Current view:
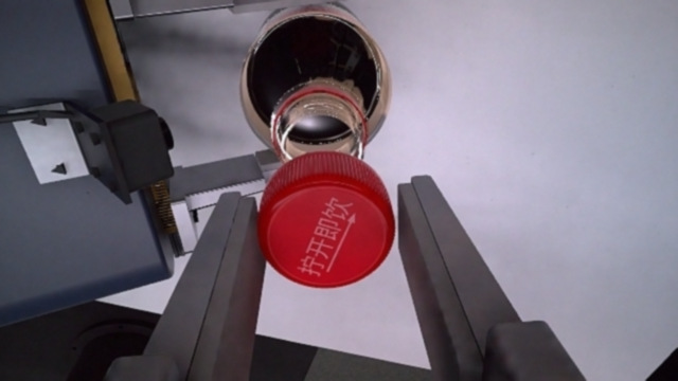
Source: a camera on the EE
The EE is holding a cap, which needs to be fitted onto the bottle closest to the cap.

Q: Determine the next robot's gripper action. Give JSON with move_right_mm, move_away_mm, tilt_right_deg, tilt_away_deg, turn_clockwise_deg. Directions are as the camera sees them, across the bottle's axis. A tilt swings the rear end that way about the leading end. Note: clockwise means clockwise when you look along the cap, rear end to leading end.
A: {"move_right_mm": 0.2, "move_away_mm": -0.5, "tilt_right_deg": 1, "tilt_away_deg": 0, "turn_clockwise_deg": 0}
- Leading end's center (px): (325, 208)
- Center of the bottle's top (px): (321, 150)
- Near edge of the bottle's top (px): (317, 109)
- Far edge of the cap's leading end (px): (329, 259)
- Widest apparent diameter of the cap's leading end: 127 px
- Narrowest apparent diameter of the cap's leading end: 109 px
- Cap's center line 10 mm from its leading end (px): (326, 232)
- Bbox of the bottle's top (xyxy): [278, 110, 363, 187]
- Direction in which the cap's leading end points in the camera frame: [-0.05, -0.48, 0.87]
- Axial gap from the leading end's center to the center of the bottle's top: 32.3 mm
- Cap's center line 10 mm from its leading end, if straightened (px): (327, 232)
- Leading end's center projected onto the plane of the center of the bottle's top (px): (320, 152)
